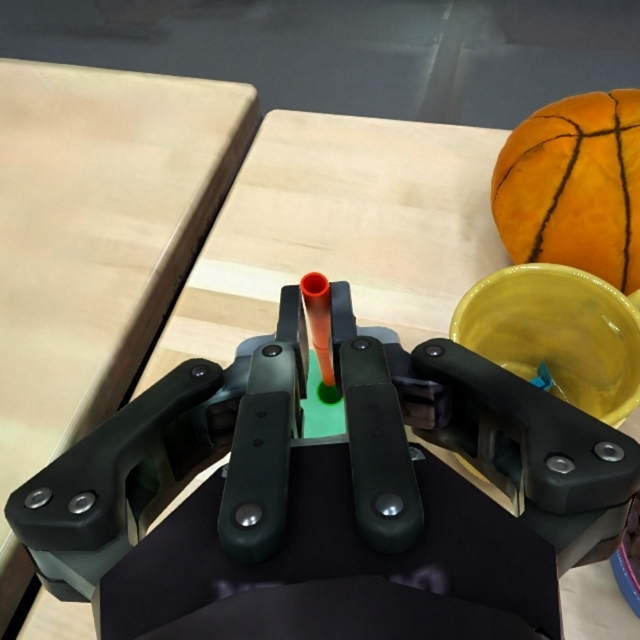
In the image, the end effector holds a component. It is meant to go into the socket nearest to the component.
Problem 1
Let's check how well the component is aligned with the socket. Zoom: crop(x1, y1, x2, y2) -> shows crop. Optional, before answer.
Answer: crop(280, 300, 380, 400)
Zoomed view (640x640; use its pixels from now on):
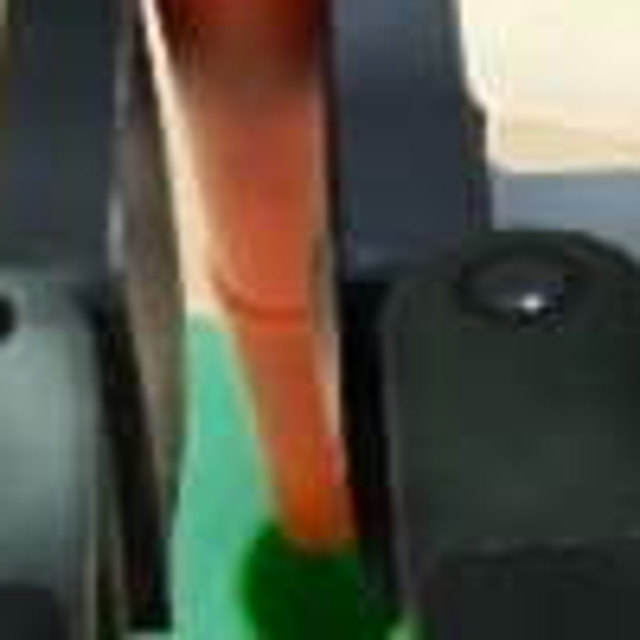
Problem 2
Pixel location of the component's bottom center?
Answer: (321, 494)
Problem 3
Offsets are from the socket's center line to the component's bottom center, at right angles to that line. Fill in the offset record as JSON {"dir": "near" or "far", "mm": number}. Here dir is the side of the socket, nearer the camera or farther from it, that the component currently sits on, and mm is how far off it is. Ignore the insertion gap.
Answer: {"dir": "far", "mm": 7.4}
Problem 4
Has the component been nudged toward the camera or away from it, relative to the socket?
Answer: Away from it
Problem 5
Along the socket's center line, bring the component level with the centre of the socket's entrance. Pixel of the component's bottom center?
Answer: (324, 506)
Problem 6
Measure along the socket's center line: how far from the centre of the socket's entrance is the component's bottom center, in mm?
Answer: 2.4 mm
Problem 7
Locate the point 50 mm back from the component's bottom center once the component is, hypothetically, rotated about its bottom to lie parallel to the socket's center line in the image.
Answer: (255, 206)
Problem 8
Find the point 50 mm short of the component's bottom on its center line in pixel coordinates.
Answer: (299, 364)
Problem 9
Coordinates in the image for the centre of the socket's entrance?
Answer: (328, 583)
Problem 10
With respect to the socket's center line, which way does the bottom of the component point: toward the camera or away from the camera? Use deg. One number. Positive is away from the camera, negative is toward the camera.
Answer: 15
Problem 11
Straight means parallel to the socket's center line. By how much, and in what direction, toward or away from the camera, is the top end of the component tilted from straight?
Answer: 15° toward the camera
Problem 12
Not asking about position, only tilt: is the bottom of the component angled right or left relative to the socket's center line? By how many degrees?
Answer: left, 1 deg
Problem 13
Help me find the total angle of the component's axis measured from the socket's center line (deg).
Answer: 15 deg
